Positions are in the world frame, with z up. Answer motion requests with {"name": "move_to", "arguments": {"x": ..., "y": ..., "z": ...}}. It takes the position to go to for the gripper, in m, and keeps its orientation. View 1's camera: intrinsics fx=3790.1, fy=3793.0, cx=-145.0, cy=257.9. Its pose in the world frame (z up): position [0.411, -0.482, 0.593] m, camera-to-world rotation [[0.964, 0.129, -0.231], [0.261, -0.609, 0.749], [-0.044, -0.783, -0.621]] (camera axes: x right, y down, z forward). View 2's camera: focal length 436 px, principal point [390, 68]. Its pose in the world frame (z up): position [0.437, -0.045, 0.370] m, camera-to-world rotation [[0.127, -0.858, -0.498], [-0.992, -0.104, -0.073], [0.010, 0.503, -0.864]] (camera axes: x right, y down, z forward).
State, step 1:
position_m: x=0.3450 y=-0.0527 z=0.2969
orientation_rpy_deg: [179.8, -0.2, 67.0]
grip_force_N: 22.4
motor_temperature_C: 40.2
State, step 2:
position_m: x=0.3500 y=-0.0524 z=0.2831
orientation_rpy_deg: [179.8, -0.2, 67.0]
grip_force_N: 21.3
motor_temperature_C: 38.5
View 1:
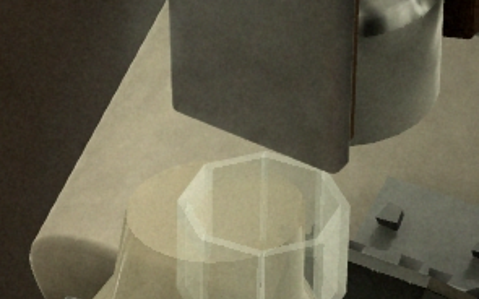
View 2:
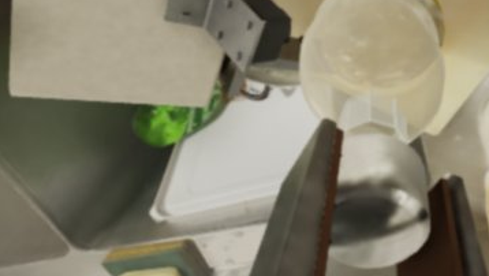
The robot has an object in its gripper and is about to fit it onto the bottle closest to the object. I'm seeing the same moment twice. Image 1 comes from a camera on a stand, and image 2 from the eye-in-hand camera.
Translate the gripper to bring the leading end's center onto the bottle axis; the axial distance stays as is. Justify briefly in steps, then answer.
Now at x=0.3500 y=-0.0524 z=0.2831
Move by x=-0.0090 y=-0.0003 z=0.0000
x: 0.3500 - 0.0090 = 0.3410
y: -0.0524 - 0.0003 = -0.0527
z: 0.2831 + 0.0000 = 0.2831
Answer: {"name": "move_to", "arguments": {"x": 0.3410, "y": -0.0527, "z": 0.2831}}
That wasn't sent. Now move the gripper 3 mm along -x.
{"name": "move_to", "arguments": {"x": 0.3470, "y": -0.0524, "z": 0.2831}}
